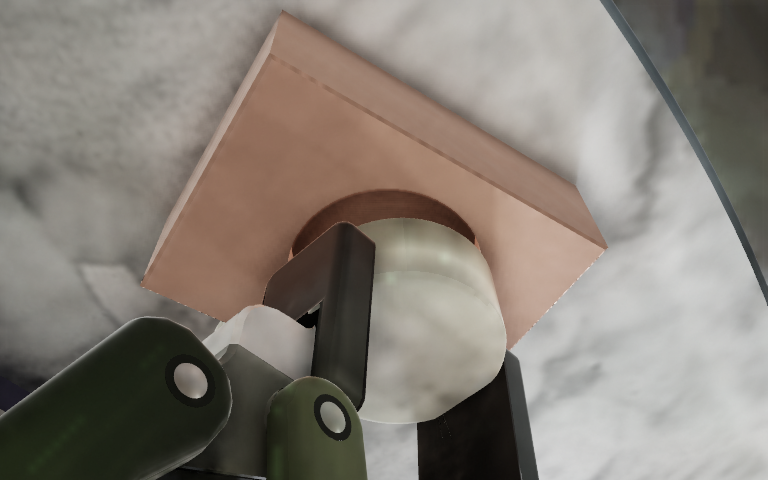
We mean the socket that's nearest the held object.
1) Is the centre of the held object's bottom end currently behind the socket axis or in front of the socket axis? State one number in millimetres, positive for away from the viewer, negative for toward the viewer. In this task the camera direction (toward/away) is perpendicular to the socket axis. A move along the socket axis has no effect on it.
4
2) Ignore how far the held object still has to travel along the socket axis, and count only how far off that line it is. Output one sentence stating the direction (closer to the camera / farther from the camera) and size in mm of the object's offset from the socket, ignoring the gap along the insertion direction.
The object is 4 mm farther from the camera.
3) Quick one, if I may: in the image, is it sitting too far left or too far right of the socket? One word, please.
right
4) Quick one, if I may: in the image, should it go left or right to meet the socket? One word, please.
left
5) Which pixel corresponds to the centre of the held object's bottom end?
(398, 296)
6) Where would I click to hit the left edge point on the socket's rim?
(288, 280)
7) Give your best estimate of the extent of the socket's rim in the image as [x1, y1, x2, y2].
[287, 189, 481, 346]
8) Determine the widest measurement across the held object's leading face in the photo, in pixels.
190 px
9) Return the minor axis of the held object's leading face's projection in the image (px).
147 px
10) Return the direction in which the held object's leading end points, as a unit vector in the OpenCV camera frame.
[-0.04, -0.57, 0.82]
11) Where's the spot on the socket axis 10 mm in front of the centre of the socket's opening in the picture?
(387, 306)
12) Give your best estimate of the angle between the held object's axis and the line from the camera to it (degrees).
39.3°
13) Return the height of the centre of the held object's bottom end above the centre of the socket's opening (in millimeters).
2 mm
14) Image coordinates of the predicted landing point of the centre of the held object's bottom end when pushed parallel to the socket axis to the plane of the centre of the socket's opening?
(398, 290)
